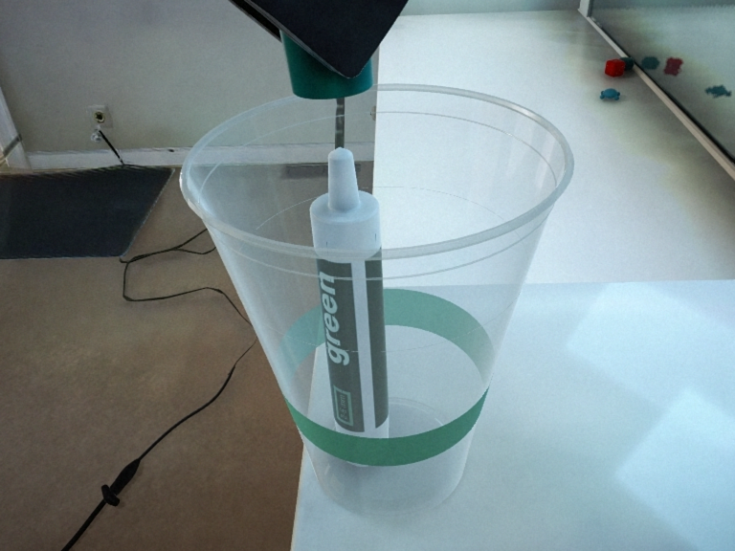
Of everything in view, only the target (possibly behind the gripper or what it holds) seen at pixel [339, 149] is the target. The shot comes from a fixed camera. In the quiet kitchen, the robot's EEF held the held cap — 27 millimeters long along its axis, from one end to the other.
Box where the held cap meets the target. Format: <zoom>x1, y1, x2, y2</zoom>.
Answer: <zoom>230, 20, 430, 220</zoom>
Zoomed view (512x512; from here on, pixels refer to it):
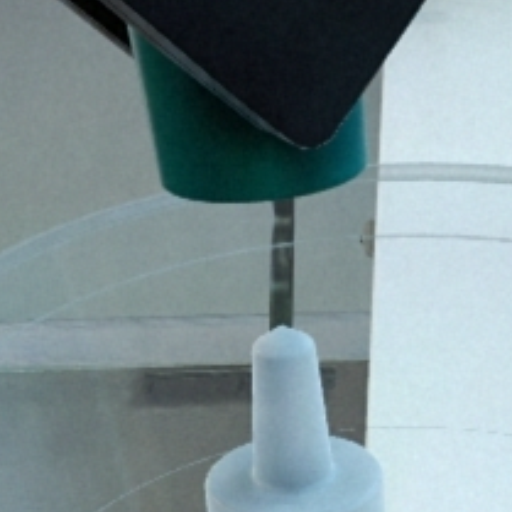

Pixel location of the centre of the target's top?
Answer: (282, 331)

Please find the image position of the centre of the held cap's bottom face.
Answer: (264, 176)

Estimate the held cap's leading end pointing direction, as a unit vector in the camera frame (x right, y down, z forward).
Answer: [0.11, 0.84, 0.53]

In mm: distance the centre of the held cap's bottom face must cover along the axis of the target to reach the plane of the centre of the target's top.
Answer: 18 mm

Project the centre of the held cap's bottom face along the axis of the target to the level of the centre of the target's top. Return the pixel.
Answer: (279, 368)

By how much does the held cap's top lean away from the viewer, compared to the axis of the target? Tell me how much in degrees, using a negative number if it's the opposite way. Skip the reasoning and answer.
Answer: +3.0

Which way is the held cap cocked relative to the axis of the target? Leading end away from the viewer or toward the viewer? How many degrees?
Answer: Toward, 3.0 deg

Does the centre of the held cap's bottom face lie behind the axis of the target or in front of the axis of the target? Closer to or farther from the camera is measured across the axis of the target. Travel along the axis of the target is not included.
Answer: In front

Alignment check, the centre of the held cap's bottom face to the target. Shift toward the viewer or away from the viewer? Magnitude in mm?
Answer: Away, 8 mm

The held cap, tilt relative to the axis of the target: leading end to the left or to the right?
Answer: Right
